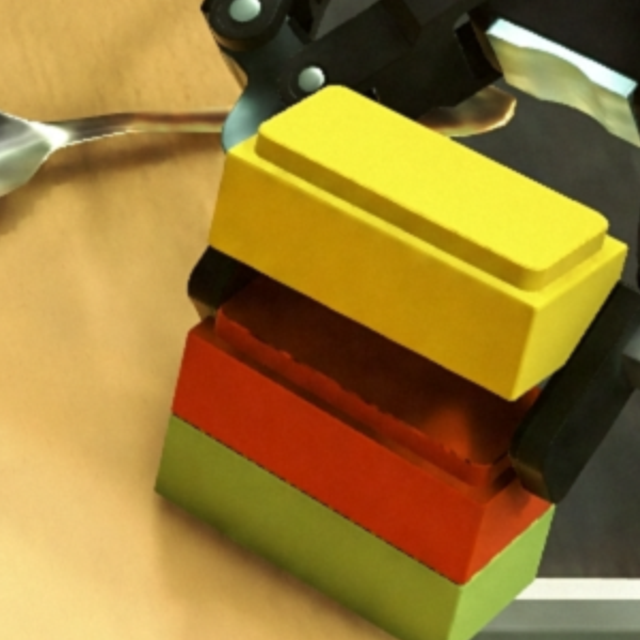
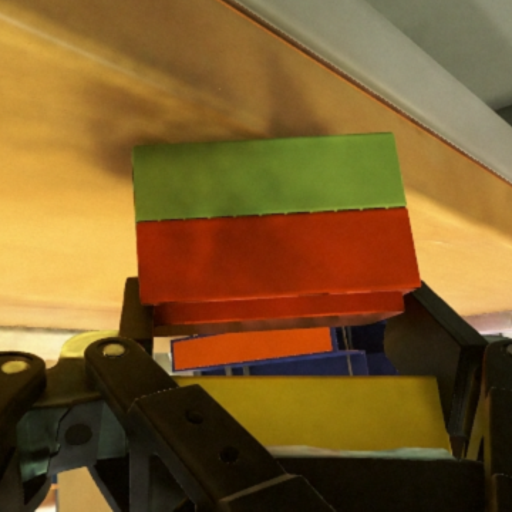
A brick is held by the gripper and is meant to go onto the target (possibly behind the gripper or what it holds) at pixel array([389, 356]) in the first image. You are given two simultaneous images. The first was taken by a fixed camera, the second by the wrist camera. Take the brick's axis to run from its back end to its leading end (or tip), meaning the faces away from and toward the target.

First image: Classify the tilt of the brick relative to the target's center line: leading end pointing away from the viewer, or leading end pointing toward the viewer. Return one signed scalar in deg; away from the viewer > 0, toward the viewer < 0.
-8

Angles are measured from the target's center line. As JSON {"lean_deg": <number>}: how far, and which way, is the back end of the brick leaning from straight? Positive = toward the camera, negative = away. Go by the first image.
{"lean_deg": -8}
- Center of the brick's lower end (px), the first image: (405, 291)
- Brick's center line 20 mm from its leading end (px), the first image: (429, 193)
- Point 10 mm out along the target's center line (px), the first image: (399, 312)
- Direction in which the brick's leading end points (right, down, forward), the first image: [-0.21, 0.83, 0.52]
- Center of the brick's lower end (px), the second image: (277, 386)
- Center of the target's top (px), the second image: (270, 325)
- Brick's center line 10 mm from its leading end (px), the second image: (281, 430)
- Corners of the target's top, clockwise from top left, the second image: (152, 325), (411, 310), (369, 325), (150, 338)
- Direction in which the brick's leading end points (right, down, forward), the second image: [0.00, -0.92, 0.39]
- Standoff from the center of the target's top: 14.7 mm
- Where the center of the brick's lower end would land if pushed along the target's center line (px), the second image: (270, 325)
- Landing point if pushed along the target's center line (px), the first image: (389, 355)
